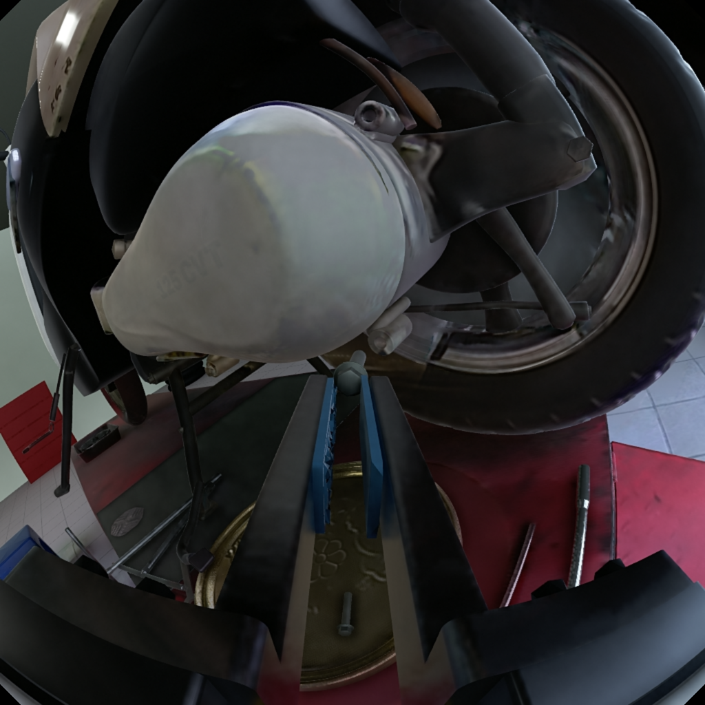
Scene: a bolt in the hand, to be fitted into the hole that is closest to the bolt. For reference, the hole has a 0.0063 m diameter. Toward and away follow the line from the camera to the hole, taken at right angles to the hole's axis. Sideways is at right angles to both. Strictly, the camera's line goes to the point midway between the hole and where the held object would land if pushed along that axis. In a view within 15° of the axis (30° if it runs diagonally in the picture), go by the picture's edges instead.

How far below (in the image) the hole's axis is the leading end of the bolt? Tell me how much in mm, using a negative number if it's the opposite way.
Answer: -2.1

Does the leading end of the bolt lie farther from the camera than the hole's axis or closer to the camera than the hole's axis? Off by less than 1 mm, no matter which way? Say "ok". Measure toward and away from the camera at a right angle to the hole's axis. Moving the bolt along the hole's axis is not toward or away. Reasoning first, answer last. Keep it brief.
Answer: Leading end at [359, 356], hole at [380, 343]
Gap along the axis ≈ 28.6 mm
Pushed straight in, it lands at [387, 331]
Its miss has a component of 13.5 px closer to the camera
Scale that way ≈ 1.57 px/mm
Offset = 13.5 / 1.57 = 8.6 mm
So: Closer

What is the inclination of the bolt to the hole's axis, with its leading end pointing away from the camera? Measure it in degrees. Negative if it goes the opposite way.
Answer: +29

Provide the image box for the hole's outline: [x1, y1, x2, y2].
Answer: [374, 337, 385, 348]

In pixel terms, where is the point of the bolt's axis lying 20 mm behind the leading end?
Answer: [354, 368]

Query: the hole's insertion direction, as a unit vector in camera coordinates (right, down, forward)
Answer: [0.51, -0.44, 0.74]

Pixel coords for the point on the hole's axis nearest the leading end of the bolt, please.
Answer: [352, 369]

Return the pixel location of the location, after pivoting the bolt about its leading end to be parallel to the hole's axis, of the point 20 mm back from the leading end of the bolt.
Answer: [334, 378]
